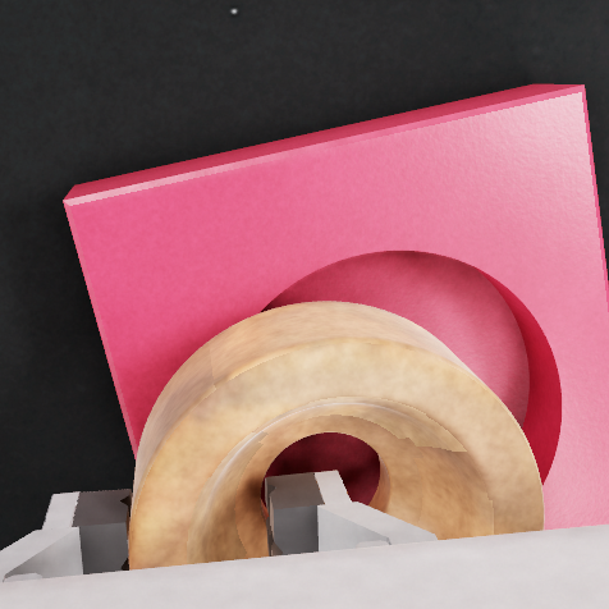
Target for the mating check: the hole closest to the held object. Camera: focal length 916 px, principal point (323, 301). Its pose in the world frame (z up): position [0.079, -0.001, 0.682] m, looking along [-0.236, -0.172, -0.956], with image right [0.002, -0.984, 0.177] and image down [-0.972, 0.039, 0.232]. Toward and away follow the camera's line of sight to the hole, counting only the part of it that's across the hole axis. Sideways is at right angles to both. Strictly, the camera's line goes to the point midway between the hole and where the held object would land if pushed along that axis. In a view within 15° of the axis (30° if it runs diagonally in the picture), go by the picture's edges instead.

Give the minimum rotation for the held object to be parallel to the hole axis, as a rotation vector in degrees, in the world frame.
[1, 0, 0]
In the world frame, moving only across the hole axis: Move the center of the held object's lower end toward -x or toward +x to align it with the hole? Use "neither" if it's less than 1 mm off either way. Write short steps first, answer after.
Move to the right ≈ 18.5 mm, along [0.45, -0.89, 0.00]
Move further from the camera ≈ -0.8 mm, along [-0.89, -0.45, 0.00]
x: 18.5 × 0.45 + -0.8 × -0.89 = 9.0 mm
So: +x
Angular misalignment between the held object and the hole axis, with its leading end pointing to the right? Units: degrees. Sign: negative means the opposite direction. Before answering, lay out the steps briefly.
Leading end at (319, 474)
10 mm back along its center line: (326, 494)
If it were straight, that would be at (327, 494)
The difference has a component of 0.9 px to the left
At about 4.88 px/mm, that's 0.9 / 4.88 = 0.2 mm
Its tail end leans asin(0.2 / 10) = 1° that way, so its leading end points to the right
So: 1
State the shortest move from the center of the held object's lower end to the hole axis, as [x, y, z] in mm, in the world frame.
[9.1, -16.1, 0.0]
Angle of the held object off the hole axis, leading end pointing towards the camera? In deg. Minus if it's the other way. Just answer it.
-1
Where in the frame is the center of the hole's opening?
(391, 429)
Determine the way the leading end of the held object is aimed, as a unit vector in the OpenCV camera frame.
[-0.16, -0.23, 0.96]
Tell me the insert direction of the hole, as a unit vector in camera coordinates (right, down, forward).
[-0.18, -0.23, 0.96]
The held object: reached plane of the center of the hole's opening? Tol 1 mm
yes
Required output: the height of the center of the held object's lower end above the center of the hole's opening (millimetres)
0.8 mm
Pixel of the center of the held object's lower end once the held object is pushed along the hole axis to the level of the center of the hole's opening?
(318, 473)
